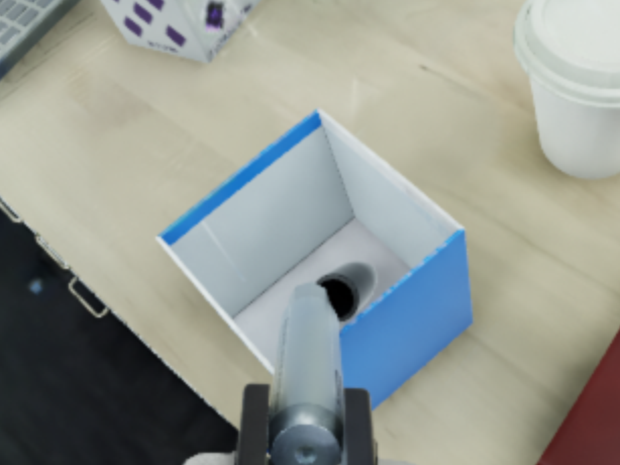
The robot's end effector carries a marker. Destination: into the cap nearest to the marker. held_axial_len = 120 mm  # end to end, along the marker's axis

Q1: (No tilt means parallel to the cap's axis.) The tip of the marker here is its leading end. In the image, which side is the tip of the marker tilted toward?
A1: Left
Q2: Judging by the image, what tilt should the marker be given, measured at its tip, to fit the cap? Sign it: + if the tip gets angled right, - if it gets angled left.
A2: 18.2°
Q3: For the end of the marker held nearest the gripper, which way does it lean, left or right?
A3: right
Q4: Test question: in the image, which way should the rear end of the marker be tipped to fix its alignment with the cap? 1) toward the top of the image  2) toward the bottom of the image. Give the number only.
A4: 1
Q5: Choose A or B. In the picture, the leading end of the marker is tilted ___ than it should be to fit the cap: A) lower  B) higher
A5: B
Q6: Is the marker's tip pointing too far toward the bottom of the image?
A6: No
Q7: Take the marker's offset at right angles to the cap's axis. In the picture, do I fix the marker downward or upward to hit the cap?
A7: Fix it downward in the picture.
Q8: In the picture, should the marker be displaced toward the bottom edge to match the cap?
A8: Yes
